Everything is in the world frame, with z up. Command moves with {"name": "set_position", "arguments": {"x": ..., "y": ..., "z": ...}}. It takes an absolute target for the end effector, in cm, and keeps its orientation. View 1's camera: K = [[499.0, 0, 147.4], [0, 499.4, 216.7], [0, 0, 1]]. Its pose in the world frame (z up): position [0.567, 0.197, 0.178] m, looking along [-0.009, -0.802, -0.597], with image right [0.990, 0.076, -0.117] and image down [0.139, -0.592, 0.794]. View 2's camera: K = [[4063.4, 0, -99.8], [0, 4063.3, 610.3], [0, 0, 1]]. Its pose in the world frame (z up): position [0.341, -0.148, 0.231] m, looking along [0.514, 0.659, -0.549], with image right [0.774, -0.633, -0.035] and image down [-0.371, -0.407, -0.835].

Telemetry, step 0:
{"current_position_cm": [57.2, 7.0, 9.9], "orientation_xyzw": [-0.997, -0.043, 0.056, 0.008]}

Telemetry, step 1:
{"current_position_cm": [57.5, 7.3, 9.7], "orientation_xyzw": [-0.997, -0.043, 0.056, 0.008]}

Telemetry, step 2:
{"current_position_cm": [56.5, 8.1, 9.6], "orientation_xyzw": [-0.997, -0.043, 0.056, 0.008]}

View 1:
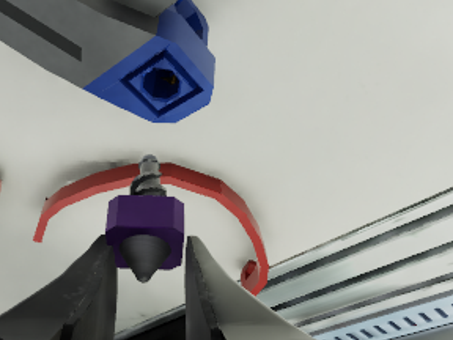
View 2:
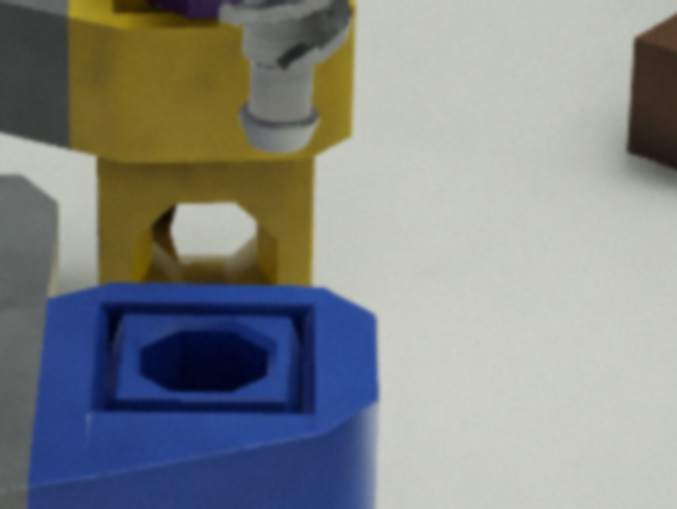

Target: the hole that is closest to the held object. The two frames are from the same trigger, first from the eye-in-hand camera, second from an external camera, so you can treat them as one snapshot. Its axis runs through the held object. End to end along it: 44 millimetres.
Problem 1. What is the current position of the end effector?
[56.5, 8.1, 9.6]

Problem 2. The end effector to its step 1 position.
{"name": "set_position", "arguments": {"x": 57.5, "y": 7.3, "z": 9.7}}
